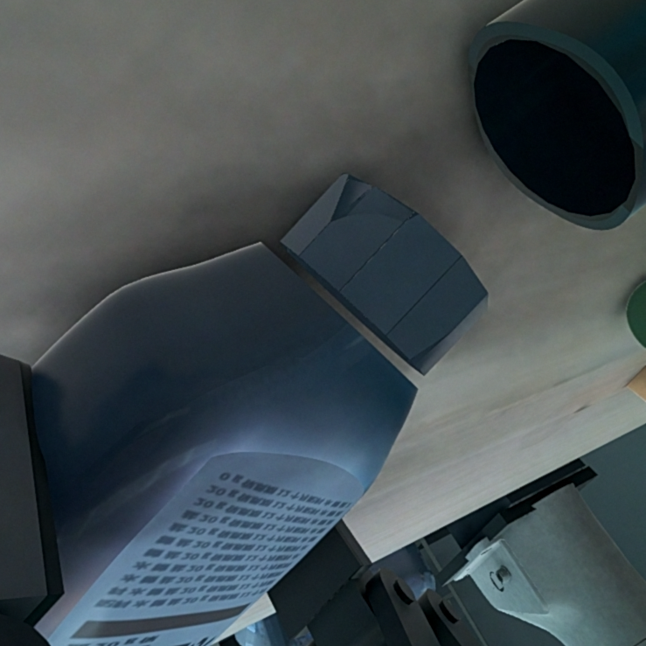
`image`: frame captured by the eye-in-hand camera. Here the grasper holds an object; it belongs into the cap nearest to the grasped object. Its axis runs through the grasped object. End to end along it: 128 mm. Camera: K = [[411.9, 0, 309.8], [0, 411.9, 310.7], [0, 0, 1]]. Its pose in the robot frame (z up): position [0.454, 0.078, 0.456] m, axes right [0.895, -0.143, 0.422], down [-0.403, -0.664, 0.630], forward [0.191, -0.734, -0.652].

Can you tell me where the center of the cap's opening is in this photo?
[543, 136]
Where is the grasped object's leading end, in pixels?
[410, 244]
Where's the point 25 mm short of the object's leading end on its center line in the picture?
[316, 344]
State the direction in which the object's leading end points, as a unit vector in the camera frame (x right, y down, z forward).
[0.68, -0.73, -0.03]
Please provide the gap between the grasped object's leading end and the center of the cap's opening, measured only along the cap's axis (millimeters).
28.9 mm
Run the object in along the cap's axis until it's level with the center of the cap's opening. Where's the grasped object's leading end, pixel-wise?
[543, 138]
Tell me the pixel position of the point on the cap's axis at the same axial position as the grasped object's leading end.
[408, 242]
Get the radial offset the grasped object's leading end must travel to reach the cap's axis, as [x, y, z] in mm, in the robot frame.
[-0.2, 0.5, -0.1]
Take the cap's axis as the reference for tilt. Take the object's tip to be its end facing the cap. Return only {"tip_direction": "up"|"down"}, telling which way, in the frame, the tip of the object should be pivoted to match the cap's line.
{"tip_direction": "down"}
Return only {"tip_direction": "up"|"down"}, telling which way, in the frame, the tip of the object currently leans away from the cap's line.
{"tip_direction": "up"}
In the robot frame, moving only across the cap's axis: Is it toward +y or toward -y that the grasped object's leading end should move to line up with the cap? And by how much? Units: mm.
+y, 0.5 mm
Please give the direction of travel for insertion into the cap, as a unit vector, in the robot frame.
[0.92, 0.38, 0.01]
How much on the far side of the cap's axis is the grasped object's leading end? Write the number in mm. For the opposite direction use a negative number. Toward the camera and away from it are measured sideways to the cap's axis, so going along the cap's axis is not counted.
0.3
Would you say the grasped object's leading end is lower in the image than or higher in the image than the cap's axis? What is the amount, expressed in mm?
lower, 0.4 mm
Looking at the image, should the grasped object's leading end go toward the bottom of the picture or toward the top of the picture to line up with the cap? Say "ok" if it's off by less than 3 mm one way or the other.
ok
